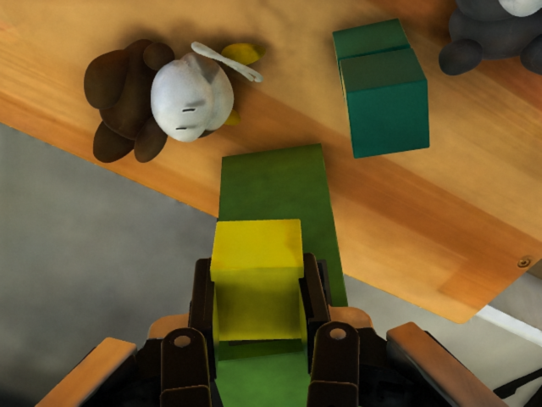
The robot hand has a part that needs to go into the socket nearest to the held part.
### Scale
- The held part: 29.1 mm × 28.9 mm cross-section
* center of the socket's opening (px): [279, 300]
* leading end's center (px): [261, 312]
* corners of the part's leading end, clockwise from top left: [223, 288], [301, 285], [304, 339], [217, 341]
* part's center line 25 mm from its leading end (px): [258, 253]
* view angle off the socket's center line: 44°
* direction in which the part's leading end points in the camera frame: [0.04, 0.87, 0.50]
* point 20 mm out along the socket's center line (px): [271, 260]
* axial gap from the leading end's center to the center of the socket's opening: 5 mm
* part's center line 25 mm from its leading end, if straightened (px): [249, 260]
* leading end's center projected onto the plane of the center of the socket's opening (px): [263, 321]
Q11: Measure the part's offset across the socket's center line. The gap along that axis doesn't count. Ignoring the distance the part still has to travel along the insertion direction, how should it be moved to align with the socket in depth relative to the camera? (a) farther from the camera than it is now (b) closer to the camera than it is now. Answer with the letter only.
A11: a
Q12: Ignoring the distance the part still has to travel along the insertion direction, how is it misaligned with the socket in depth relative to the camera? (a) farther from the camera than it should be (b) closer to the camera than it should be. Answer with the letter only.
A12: b
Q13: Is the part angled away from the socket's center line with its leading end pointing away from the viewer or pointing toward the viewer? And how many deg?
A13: toward, 7°
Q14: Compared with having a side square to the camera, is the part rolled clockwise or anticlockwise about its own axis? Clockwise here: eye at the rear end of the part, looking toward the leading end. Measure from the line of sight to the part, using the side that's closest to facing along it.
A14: clockwise
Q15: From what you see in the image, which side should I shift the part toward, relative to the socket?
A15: The right
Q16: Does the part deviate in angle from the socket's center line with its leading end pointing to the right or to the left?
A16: left
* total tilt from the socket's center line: 10°
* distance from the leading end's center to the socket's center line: 11 mm
